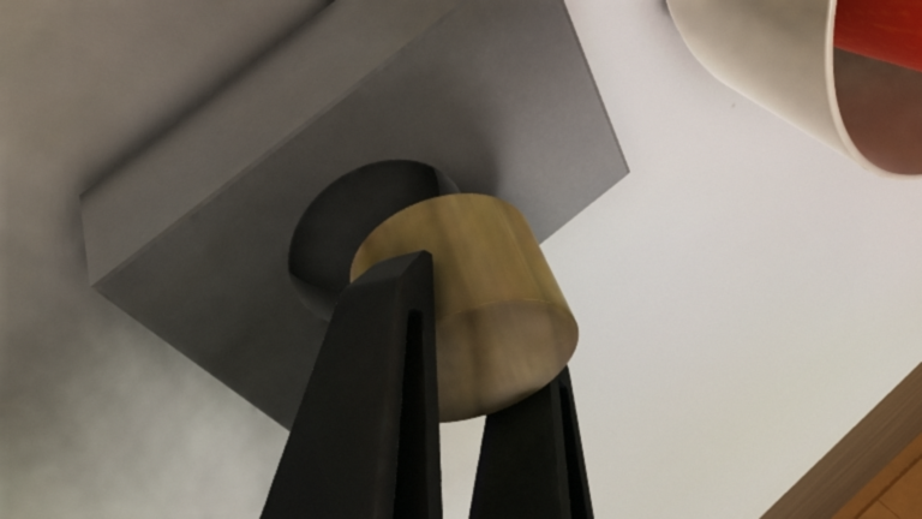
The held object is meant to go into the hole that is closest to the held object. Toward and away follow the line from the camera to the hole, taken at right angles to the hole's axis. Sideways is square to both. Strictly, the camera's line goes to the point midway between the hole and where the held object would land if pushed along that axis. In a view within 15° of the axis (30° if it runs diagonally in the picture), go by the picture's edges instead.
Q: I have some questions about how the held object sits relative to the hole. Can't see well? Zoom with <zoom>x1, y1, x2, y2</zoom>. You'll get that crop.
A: <zoom>220, 30, 660, 470</zoom>
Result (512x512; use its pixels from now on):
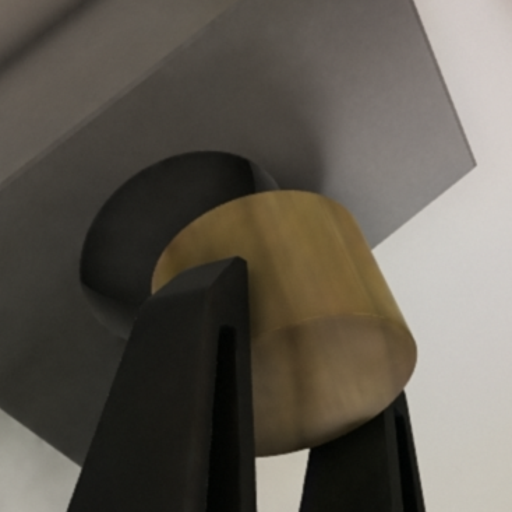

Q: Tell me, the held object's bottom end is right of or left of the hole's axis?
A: right

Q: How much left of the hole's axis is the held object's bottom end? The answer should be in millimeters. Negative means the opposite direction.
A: -6.6

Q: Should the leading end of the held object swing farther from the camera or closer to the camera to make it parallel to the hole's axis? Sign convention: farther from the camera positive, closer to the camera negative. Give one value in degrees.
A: 8

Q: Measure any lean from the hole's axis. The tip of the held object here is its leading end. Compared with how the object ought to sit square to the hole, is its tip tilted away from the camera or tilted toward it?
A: Toward it

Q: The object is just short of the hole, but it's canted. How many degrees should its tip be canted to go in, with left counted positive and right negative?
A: +15°

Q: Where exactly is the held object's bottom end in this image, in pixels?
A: (259, 269)

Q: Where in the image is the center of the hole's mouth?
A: (190, 254)

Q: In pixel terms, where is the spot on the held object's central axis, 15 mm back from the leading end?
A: (289, 353)

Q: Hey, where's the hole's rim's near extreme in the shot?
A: (128, 179)

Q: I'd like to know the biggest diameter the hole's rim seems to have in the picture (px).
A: 225

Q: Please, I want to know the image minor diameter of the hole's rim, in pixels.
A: 177

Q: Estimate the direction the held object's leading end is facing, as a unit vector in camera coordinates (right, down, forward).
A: [-0.28, -0.73, 0.62]

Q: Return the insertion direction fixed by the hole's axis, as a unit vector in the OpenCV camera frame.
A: [-0.45, -0.51, 0.73]

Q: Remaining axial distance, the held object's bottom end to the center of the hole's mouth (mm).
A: 11.9 mm

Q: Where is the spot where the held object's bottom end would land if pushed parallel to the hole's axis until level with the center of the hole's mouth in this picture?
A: (225, 230)

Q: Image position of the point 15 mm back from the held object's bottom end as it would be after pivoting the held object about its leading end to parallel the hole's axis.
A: (308, 328)
